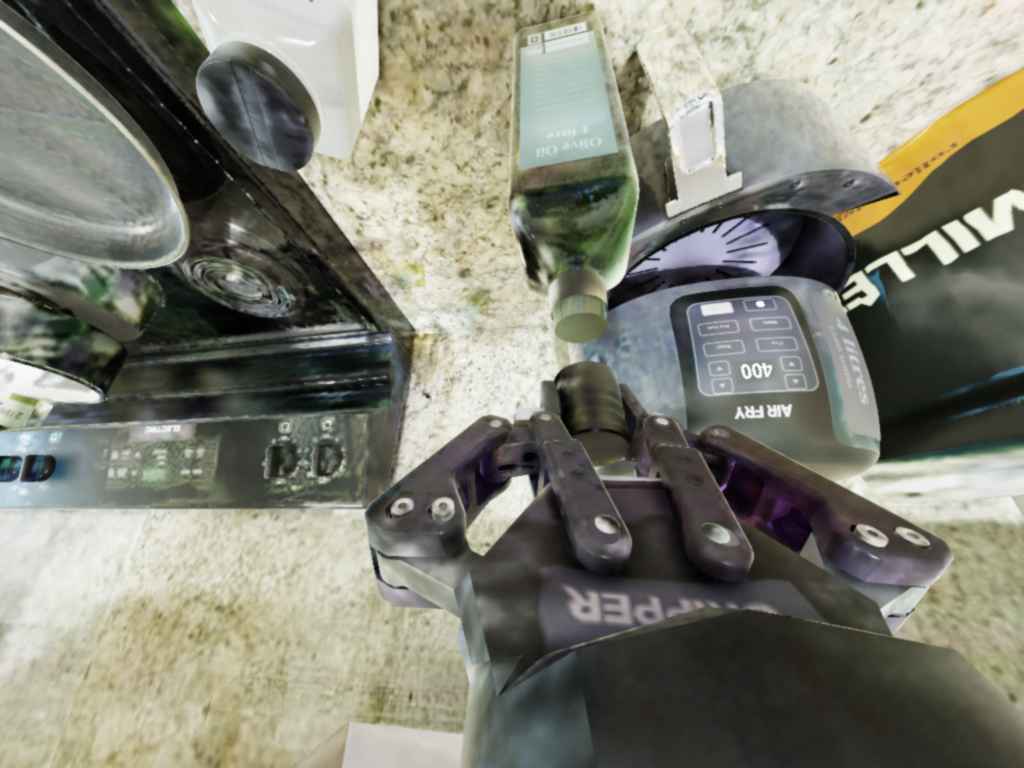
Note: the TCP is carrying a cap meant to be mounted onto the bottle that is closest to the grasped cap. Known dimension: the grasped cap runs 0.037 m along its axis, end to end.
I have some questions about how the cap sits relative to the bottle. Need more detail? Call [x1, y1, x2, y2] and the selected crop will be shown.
[380, 250, 620, 490]
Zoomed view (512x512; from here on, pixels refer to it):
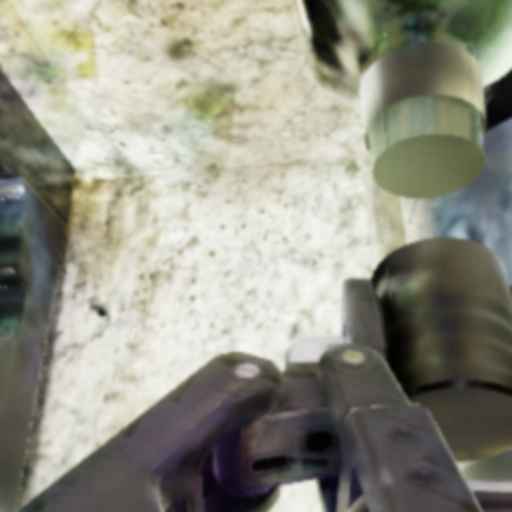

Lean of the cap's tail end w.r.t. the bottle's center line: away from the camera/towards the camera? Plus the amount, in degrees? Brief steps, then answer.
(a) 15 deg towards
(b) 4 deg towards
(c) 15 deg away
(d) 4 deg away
If it were straight, the cap would be seen about 64° from end-on
It's seen about 49° from end-on
Its tail end leans 64 - 49 = 15° towards the camera, so its leading end points away from the camera
Answer: a

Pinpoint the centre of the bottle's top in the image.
(427, 168)

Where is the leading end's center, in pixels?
(437, 284)

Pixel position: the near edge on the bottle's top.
(424, 134)

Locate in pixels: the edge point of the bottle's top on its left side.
(372, 175)

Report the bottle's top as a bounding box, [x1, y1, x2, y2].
[371, 133, 485, 198]

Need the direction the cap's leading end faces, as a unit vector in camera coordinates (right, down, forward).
[0.05, -0.75, 0.66]

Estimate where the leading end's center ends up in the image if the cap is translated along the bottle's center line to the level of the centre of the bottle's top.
(426, 170)
